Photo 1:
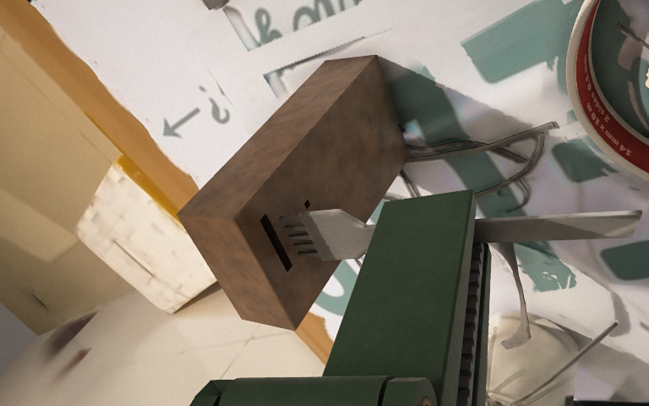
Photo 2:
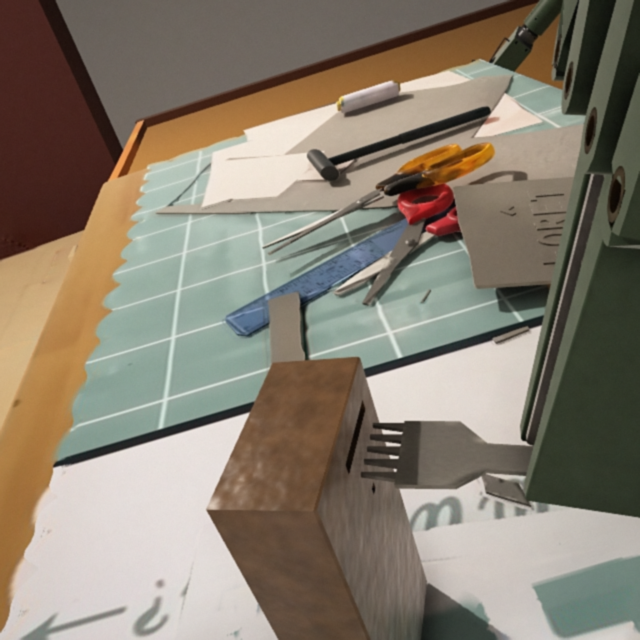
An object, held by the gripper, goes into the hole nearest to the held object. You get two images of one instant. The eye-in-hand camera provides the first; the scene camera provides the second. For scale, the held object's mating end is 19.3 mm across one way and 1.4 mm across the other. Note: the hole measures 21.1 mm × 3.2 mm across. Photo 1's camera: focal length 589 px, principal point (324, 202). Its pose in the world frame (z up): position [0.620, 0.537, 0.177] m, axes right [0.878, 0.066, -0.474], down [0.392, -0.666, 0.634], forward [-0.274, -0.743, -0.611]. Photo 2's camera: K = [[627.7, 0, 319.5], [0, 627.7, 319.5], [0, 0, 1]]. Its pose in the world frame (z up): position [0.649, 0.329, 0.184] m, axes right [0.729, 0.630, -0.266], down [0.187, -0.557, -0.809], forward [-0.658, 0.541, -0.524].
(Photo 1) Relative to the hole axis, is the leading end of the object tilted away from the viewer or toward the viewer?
toward
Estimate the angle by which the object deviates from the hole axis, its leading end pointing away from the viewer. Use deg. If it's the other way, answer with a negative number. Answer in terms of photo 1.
-4
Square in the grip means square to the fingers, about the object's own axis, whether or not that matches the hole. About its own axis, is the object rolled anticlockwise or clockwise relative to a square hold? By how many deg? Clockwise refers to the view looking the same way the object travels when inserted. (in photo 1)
3 degrees anticlockwise
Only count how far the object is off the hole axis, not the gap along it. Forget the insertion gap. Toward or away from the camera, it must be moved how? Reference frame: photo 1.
Toward the camera
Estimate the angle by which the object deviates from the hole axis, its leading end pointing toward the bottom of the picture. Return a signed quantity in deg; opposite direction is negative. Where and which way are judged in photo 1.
7
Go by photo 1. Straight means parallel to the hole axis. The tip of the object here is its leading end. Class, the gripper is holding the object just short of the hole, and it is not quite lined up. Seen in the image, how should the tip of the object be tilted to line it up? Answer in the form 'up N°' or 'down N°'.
up 7°
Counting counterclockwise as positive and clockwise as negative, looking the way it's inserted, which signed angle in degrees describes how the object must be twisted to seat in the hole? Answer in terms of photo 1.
-3°
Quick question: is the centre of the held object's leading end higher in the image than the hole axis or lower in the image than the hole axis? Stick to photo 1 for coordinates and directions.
higher
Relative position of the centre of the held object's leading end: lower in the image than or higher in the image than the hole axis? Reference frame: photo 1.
higher
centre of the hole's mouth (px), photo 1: (276, 243)
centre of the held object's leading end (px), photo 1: (288, 236)
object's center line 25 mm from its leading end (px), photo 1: (362, 234)
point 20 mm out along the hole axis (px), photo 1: (331, 250)
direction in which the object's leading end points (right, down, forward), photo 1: [-0.86, 0.06, 0.51]
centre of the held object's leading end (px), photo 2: (365, 449)
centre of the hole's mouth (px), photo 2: (356, 435)
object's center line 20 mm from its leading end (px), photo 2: (453, 454)
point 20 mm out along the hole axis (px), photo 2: (442, 433)
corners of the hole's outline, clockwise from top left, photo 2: (362, 399), (365, 409), (349, 475), (345, 465)
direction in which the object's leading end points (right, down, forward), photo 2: [-0.97, -0.01, 0.25]
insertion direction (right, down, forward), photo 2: [-0.94, 0.09, 0.34]
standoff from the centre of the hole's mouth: 1.5 mm
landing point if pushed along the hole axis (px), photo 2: (359, 449)
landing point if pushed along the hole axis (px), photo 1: (284, 236)
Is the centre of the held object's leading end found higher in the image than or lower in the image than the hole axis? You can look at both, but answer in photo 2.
lower
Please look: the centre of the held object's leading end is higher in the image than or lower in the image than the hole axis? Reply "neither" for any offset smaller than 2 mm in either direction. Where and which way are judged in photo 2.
lower
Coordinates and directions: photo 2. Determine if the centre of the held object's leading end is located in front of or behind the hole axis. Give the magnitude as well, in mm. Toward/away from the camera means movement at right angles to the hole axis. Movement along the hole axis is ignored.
2.5 mm behind
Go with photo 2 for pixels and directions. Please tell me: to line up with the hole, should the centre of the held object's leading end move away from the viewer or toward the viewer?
toward
